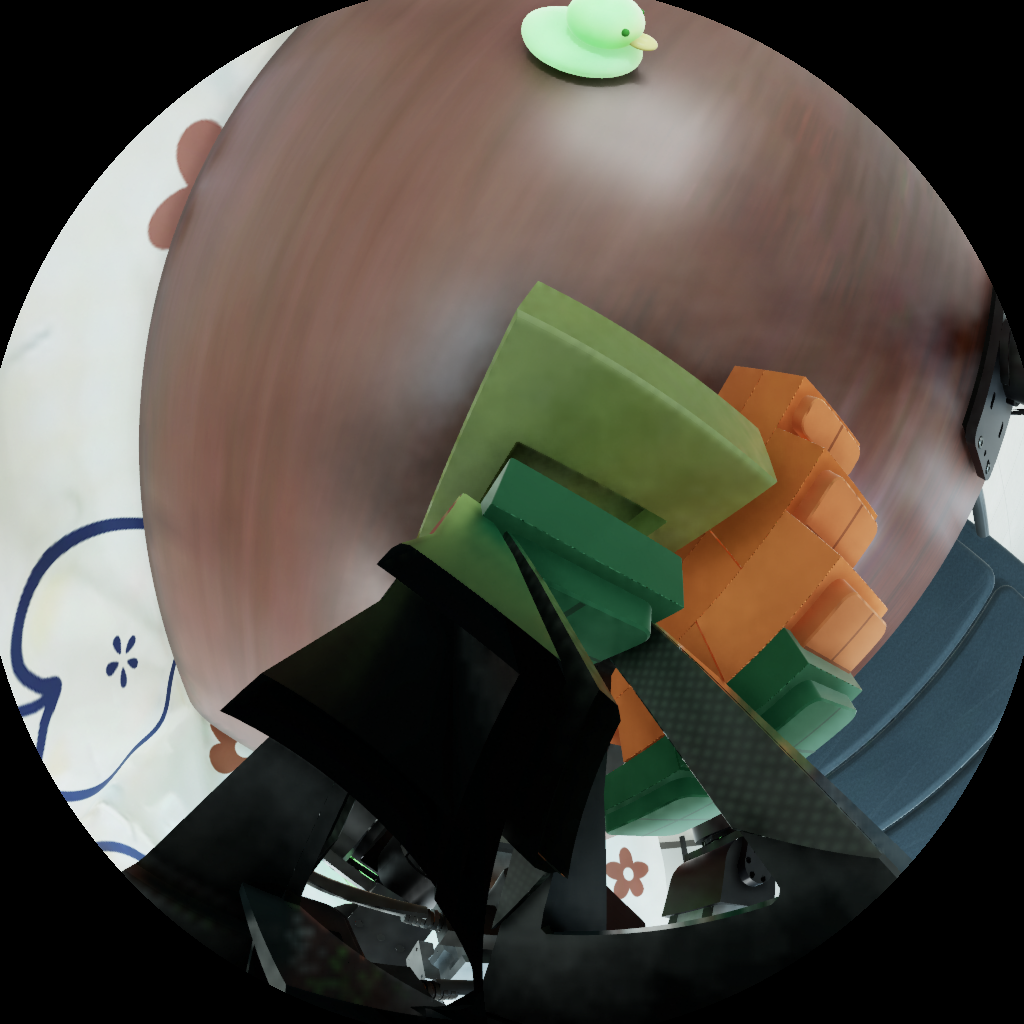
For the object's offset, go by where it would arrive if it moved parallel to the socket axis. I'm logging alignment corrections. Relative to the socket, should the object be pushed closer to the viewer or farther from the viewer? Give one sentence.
It should be pushed farther from the viewer.
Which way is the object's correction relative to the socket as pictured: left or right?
Left
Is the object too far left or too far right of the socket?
right
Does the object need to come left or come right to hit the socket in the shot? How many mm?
Left, 0.6 mm
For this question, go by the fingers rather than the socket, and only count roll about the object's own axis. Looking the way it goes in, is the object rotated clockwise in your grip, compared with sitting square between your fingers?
No
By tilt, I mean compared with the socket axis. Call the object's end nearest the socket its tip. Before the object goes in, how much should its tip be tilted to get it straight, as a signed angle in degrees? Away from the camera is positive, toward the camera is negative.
-6°
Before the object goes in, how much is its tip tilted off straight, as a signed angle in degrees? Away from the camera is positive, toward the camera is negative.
+6°
